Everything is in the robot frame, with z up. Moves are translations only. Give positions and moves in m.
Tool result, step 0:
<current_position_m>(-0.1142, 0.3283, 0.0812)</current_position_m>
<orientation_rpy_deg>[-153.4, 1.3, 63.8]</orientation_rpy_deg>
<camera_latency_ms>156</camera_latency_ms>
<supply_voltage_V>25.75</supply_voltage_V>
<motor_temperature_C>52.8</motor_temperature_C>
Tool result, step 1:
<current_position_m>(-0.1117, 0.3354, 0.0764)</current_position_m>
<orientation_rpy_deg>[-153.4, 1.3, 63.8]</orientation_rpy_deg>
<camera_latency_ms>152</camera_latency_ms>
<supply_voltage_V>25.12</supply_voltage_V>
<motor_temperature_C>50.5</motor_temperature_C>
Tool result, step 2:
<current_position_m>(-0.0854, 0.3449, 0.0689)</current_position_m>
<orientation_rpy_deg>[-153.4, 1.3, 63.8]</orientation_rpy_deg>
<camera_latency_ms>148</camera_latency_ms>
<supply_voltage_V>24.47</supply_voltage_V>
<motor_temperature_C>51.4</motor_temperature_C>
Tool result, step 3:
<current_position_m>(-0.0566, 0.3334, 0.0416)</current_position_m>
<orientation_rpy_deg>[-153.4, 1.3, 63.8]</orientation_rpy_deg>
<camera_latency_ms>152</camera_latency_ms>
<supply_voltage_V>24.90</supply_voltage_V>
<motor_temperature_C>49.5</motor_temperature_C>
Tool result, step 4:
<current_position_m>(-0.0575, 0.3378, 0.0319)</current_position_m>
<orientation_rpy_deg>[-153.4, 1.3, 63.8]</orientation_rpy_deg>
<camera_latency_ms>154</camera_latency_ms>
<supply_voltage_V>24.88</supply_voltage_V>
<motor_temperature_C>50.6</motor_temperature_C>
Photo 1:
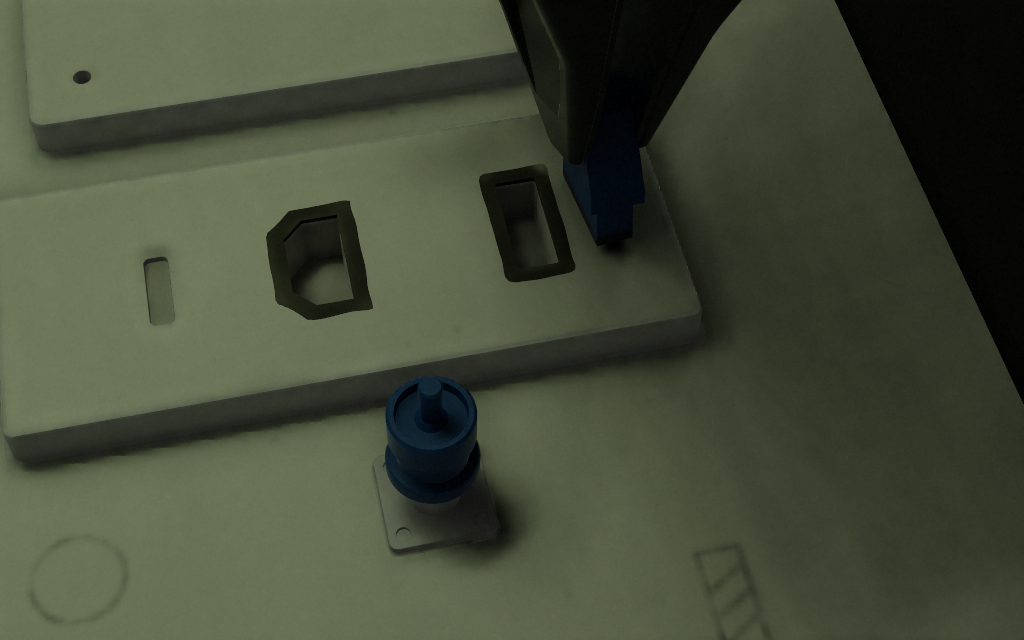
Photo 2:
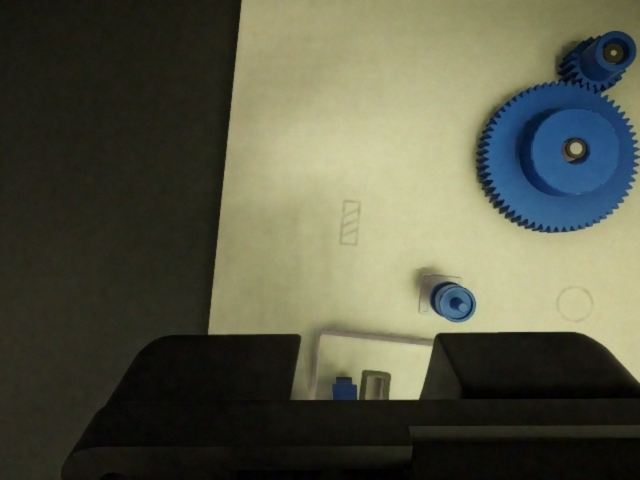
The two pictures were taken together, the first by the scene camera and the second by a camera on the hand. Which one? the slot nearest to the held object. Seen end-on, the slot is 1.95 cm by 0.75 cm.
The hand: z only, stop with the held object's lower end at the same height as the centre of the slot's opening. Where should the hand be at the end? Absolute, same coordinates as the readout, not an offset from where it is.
(-0.0575, 0.3378, 0.0307)
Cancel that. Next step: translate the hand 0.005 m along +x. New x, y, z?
(-0.0525, 0.3378, 0.0319)
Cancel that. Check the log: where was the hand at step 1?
(-0.1117, 0.3354, 0.0764)
